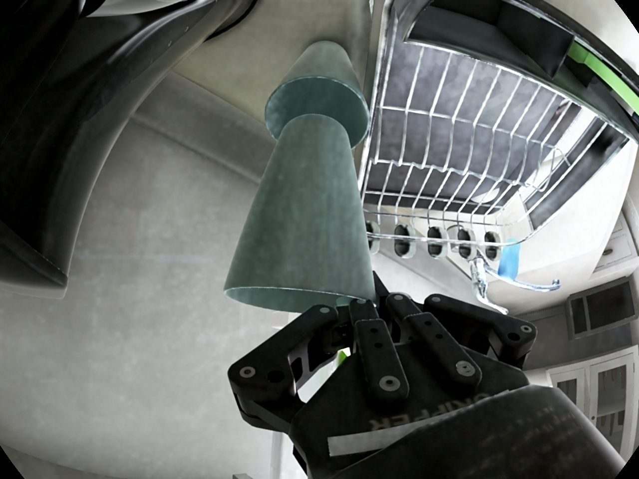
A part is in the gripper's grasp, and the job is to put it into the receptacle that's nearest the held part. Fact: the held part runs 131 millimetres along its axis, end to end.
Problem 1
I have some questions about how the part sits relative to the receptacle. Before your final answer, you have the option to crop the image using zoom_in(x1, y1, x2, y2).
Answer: zoom_in(110, 30, 460, 380)
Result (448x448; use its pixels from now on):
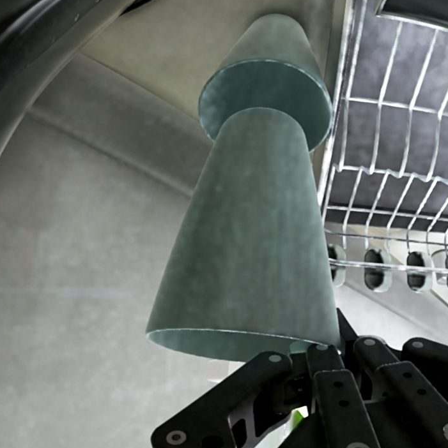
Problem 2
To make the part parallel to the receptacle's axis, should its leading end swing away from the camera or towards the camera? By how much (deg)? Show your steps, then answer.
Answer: Leading end at [262, 137]
50 mm back along its center line: [255, 201]
If it were straight, that would be at [254, 197]
The difference has a component of 3.5 px away from the camera
At about 1.13 px/mm, that's 3.5 / 1.13 = 3.1 mm
Its rear end leans asin(3.1 / 50) = 4° that way, so its leading end points towards the camera
Final answer: Away, 4°
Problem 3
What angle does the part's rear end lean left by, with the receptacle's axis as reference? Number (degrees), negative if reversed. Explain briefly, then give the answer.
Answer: Leading end at [262, 137]
50 mm back along its center line: [255, 201]
If it were straight, that would be at [254, 197]
The difference has a component of 1.4 px right
At about 1.84 px/mm, that's 1.4 / 1.84 = 0.8 mm
Its rear end leans asin(0.8 / 50) = 1° that way, so its leading end points left
Final answer: -1
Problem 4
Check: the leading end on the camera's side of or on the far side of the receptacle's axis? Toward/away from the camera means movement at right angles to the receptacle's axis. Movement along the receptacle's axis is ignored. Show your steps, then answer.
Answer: Leading end at [262, 137], receptacle at [264, 117]
Gap along the axis ≈ 15.6 mm
Pushed straight in, it lands at [264, 122]
Its miss has a component of 5.0 px away from the camera
Scale that way ≈ 1.16 px/mm
Offset = 5.0 / 1.16 = 4.3 mm
Final answer: Far side
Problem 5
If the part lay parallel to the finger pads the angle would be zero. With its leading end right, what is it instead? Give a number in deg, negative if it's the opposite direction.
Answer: 7
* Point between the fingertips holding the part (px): [321, 327]
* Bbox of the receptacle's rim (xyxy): [200, 61, 330, 161]
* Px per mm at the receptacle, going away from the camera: 1.2
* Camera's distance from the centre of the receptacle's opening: 22.6 cm
